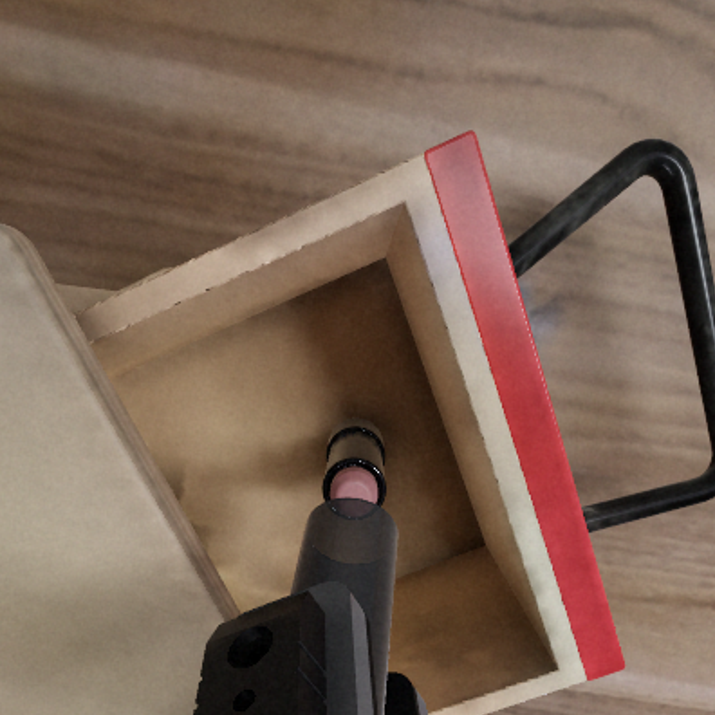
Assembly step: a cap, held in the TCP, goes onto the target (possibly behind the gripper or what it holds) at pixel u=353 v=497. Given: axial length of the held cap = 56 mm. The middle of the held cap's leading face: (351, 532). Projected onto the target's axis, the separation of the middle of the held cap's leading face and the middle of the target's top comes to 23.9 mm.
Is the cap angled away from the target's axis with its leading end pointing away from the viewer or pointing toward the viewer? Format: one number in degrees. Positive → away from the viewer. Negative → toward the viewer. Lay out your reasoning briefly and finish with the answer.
Leading end at (351, 532)
10 mm back along its center line: (346, 569)
If it were straight, that would be at (350, 550)
The difference has a component of 20.8 px away from the viewer
At about 4.99 px/mm, that's 20.8 / 4.99 = 4.2 mm
Its back end leans asin(4.2 / 10) = 25° that way, so its leading end points toward the viewer
So: -25
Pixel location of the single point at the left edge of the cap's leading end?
(305, 527)
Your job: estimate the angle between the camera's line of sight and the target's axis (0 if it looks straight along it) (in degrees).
16
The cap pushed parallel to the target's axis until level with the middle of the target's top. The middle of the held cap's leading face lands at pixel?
(353, 499)
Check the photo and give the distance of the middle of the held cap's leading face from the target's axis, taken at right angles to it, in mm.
0.6
